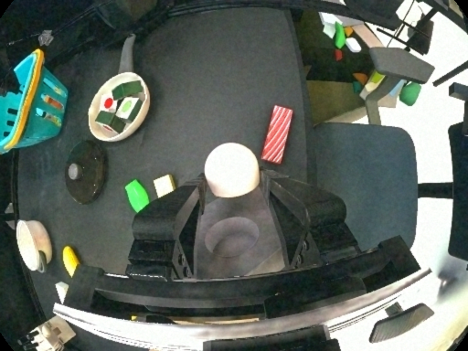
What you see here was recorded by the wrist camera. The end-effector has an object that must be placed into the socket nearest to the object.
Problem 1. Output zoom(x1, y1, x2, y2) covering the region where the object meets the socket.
zoom(150, 130, 310, 290)
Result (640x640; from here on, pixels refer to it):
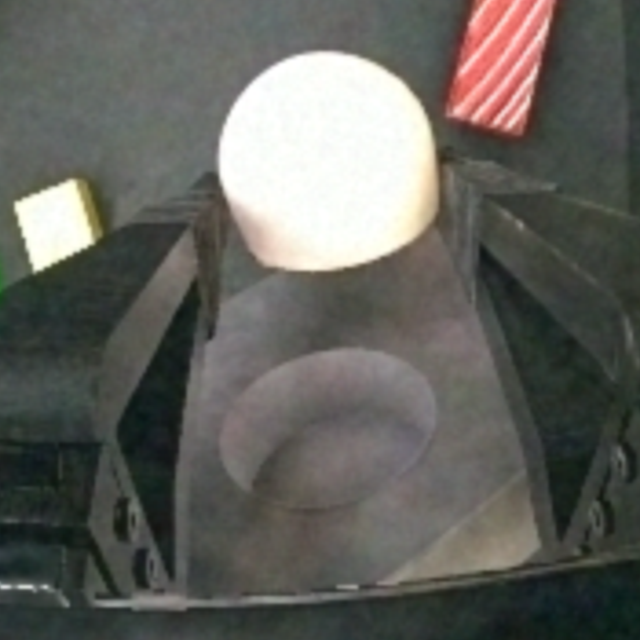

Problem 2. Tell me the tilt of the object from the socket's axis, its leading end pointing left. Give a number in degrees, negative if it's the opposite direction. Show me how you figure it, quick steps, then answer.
Leading end at (342, 220)
30 mm back along its center line: (305, 69)
If it were straight, that would be at (305, 70)
The difference has a component of 0.9 px right
At about 5.88 px/mm, that's 0.9 / 5.88 = 0.2 mm
Its back end leans asin(0.2 / 30) = 0° that way
=> 0

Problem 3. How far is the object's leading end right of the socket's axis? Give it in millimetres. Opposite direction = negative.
12.7

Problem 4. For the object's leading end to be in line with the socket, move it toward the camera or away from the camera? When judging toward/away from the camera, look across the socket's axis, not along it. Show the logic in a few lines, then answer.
Leading end at (342, 220), socket at (326, 421)
Gap along the axis ≈ 28.5 mm
Pushed straight in, it lands at (370, 337)
Its miss has a component of 68.5 px away from the camera
Scale that way ≈ 3.34 px/mm
Offset = 68.5 / 3.34 = 20.5 mm
=> toward

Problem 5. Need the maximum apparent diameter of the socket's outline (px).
221

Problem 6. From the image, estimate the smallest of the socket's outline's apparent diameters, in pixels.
151

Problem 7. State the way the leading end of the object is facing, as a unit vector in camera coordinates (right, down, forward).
[0.21, 0.88, 0.43]

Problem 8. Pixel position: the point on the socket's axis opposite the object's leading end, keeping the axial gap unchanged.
(287, 299)

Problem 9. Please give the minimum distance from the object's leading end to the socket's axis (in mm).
24.1
